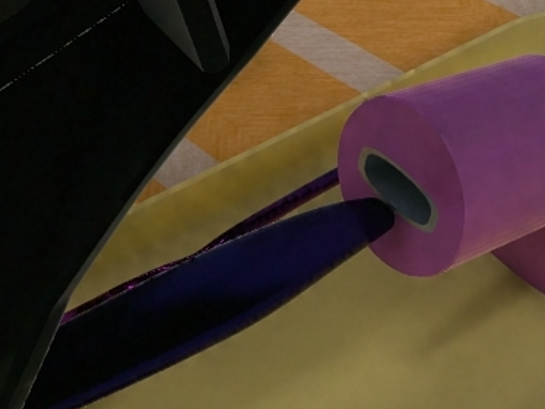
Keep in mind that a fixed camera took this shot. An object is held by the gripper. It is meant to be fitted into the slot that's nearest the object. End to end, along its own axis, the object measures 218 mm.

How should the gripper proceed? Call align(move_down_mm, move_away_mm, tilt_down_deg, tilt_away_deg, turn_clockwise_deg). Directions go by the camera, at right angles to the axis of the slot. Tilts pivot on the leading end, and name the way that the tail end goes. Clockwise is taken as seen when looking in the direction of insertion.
align(-3.1, -3.6, -5, -8, 0)
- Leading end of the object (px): (390, 208)
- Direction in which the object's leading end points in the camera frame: [0.81, -0.36, 0.46]
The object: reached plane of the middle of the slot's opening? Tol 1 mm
Yes
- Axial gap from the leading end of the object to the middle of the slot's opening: 0.3 mm
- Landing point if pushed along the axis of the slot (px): (391, 207)
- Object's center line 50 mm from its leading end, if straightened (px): (169, 291)
